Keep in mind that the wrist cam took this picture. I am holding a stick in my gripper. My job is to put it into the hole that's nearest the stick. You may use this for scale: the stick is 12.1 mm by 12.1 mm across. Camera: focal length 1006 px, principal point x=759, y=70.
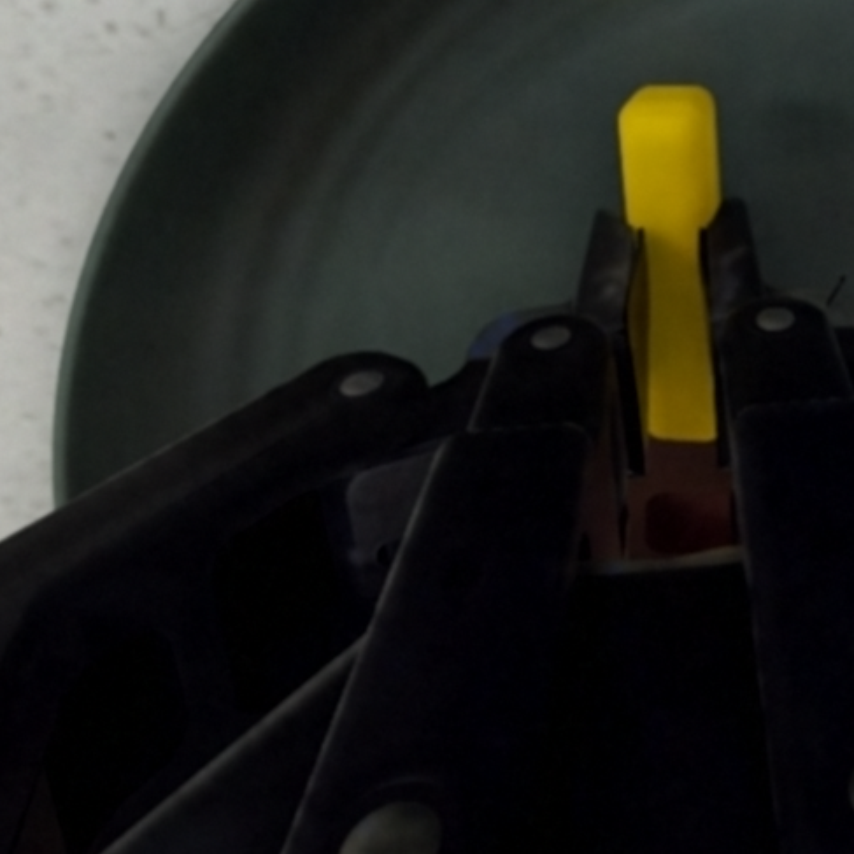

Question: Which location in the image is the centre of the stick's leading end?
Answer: x=689, y=423

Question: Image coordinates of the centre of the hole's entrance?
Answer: x=690, y=521

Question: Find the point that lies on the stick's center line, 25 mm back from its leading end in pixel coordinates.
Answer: x=679, y=274

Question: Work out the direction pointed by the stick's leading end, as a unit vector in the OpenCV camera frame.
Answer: [0.04, 0.96, 0.26]

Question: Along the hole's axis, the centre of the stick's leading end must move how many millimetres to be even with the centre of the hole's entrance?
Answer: 13.1 mm

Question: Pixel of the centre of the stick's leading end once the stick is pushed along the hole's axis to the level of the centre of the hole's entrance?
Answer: x=686, y=498

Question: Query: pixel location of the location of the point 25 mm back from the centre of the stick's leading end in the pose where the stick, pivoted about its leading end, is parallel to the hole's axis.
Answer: x=696, y=272

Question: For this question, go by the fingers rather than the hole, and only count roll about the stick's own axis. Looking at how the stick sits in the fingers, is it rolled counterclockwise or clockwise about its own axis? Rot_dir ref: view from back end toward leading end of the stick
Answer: clockwise

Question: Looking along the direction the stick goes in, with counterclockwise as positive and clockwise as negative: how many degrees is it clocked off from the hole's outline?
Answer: -13.6°

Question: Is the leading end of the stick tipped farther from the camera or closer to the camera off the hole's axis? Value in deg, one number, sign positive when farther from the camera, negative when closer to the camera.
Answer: 1.9

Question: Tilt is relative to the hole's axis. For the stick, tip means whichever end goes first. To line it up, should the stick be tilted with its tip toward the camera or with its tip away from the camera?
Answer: Tilt it 1.9° with its tip toward the camera.

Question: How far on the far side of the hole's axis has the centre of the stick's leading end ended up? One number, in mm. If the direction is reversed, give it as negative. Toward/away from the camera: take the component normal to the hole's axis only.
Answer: 5.3

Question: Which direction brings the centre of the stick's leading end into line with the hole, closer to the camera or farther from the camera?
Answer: closer

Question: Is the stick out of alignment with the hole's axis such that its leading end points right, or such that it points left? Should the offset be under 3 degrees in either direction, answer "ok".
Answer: right

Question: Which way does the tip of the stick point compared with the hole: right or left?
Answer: Right

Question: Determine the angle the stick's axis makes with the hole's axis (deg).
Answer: 6.1
